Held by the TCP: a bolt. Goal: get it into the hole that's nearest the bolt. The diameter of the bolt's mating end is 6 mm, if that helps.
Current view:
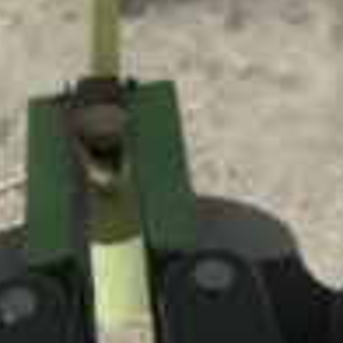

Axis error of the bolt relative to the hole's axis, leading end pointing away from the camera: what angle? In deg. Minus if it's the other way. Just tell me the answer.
5
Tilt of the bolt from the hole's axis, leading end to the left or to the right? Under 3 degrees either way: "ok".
ok
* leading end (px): (105, 166)
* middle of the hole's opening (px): (105, 174)
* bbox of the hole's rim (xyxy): [80, 151, 129, 198]
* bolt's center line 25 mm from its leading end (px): (100, 104)
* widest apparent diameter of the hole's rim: 49 px
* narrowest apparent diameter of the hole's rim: 47 px
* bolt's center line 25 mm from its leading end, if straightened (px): (101, 92)
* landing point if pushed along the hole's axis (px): (105, 172)
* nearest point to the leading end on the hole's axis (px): (104, 169)
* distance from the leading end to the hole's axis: 0.4 mm
